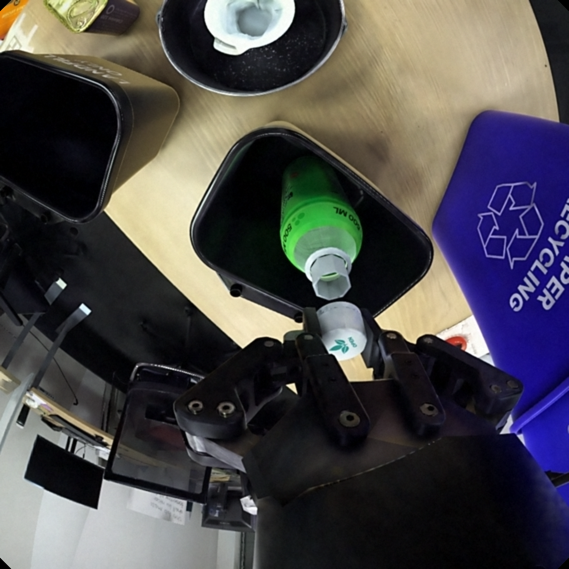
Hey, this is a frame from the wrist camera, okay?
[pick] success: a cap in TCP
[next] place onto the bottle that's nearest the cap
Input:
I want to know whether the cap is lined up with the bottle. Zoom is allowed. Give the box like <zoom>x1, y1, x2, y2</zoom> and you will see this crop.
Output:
<zoom>300, 250, 420, 370</zoom>
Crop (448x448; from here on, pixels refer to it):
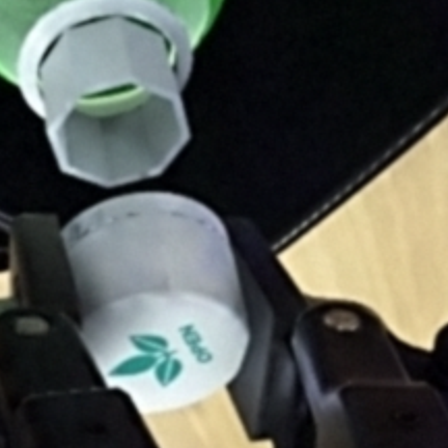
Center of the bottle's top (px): (119, 134)
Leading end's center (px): (138, 257)
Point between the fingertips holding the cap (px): (128, 267)
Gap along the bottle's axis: 18.1 mm
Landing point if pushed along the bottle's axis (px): (124, 181)
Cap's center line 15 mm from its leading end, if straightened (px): (150, 330)

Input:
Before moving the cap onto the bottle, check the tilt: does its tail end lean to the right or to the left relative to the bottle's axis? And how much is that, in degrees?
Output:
0°

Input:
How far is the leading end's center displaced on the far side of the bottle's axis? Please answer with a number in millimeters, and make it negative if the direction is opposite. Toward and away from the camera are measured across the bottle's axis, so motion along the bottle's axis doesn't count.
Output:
+10.9

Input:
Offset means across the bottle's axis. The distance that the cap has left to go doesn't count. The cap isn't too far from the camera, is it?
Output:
Yes, it is.
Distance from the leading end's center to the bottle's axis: 10.9 mm
